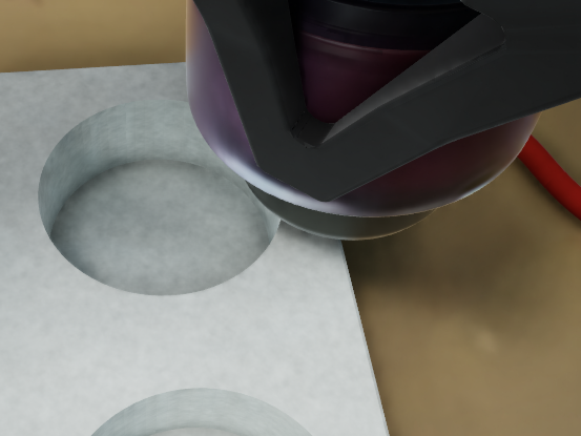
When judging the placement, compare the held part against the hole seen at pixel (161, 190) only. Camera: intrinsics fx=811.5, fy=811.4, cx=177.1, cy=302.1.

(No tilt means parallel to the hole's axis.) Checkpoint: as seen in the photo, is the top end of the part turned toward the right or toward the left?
left
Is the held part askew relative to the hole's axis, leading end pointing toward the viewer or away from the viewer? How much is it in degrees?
Toward, 2°
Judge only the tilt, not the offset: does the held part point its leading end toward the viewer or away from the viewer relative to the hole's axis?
Toward
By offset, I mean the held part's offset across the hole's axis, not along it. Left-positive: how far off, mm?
-39.3 mm
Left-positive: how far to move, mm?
39.3 mm
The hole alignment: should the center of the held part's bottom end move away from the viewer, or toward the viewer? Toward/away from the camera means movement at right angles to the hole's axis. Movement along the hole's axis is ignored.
Toward
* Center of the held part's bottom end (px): [343, 161]
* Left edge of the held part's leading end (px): [242, 149]
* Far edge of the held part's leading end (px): [352, 89]
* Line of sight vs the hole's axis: 36°
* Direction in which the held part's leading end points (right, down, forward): [0.03, 0.52, 0.86]
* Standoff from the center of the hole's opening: 3.8 mm
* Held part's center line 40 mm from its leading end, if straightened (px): [390, 24]
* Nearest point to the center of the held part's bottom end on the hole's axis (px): [161, 180]
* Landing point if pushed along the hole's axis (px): [340, 172]
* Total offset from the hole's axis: 41.8 mm
